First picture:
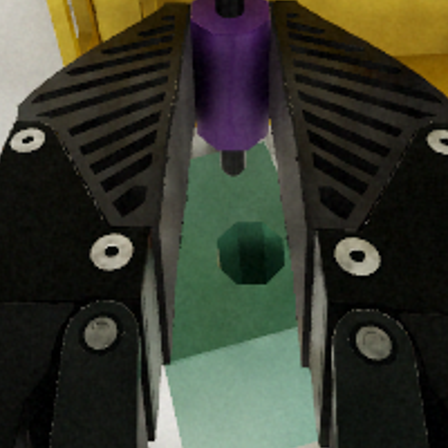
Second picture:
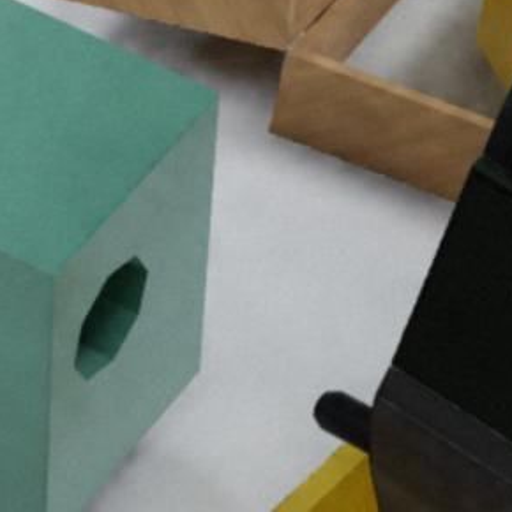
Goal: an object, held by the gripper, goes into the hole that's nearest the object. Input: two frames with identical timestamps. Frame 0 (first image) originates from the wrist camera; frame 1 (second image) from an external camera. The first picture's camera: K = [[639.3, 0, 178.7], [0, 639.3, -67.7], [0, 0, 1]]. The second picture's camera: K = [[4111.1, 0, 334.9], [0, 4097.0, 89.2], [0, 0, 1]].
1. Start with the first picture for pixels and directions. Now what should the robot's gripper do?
Tilt the object's back end 3° left, pivoting on its leading end. Shift the object 2.4 mm right. Then slide it straight in.
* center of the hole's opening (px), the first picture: x=250, y=251
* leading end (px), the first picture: x=233, y=170
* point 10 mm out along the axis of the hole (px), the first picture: x=248, y=227
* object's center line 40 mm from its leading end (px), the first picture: x=230, y=36
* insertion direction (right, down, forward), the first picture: [0.11, 0.87, 0.49]
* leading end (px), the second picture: x=320, y=404
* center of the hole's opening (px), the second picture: x=111, y=318
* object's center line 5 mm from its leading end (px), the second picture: x=350, y=420
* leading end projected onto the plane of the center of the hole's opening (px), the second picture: x=120, y=308
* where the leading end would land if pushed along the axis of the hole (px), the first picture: x=241, y=253
